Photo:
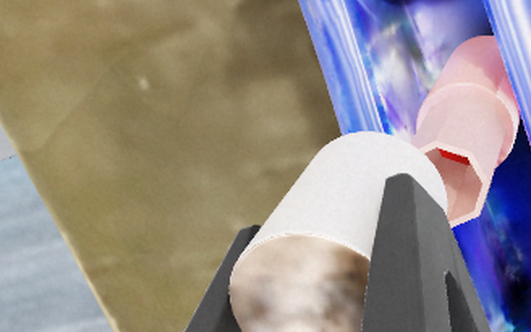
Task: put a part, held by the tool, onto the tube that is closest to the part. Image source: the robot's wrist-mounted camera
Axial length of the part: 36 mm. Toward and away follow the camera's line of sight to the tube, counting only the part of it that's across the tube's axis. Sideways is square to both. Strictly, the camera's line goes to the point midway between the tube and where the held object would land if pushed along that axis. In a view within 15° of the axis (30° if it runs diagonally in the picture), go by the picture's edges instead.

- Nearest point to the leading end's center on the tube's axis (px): (411, 257)
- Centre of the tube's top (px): (441, 186)
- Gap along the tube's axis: 31.1 mm

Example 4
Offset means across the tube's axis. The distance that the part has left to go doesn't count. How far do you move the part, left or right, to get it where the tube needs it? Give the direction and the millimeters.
10.4 mm right

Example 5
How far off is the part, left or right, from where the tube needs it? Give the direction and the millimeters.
10.4 mm left

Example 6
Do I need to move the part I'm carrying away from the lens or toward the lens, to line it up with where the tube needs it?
I need to move it away from the lens.

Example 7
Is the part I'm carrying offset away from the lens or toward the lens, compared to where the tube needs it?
It's offset toward the lens.
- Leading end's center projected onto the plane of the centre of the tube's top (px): (412, 133)
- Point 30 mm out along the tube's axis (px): (412, 254)
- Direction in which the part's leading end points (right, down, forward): [0.24, -0.48, 0.84]
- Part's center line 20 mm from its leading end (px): (344, 255)

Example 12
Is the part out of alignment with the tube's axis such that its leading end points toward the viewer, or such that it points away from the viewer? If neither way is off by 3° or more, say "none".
none

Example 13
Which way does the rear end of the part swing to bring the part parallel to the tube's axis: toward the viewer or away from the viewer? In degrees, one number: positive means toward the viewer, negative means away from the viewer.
1.1
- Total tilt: 1.2°
